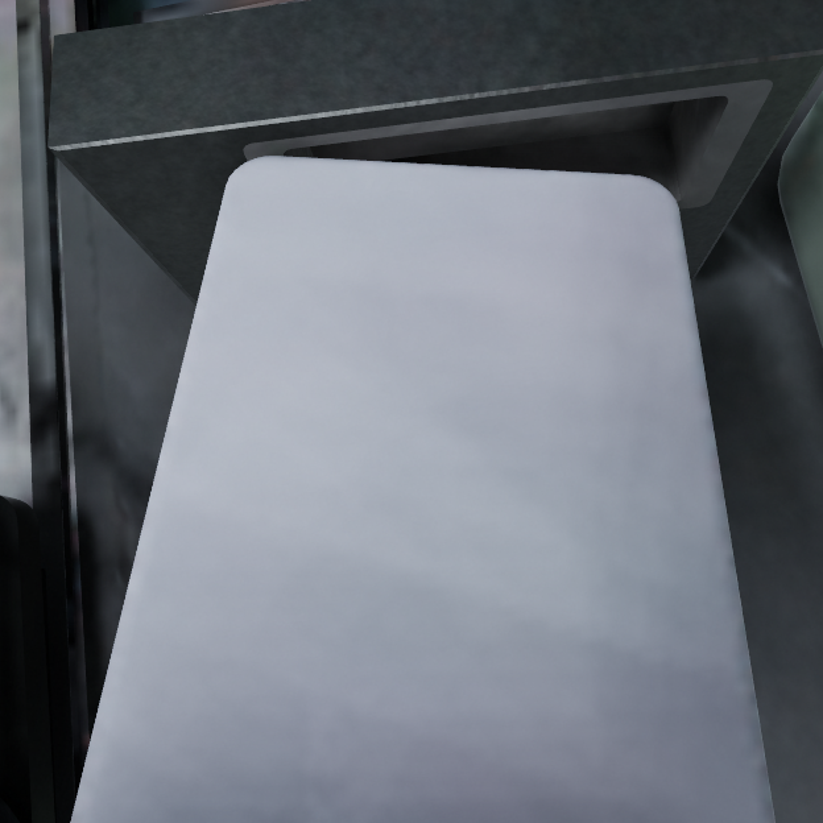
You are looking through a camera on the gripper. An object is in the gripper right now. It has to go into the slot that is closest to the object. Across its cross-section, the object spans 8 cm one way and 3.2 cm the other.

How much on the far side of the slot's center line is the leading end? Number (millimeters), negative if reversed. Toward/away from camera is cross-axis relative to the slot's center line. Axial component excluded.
-10.3
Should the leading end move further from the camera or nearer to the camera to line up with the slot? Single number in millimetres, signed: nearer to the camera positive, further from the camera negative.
-10.3
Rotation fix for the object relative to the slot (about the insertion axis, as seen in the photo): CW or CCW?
CCW
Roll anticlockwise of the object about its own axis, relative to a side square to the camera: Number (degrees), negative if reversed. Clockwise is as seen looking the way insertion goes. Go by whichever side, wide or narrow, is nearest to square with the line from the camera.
-1
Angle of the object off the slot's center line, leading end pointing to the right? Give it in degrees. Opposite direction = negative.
5
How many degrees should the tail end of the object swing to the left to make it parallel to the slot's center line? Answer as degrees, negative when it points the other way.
-5
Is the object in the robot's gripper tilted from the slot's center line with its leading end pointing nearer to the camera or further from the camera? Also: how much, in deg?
Further, 15 deg
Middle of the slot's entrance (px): (499, 178)
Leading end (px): (448, 223)
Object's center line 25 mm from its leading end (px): (444, 326)
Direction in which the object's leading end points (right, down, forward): [0.05, -0.87, 0.48]
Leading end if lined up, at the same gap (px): (507, 240)
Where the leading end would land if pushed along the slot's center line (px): (442, 158)
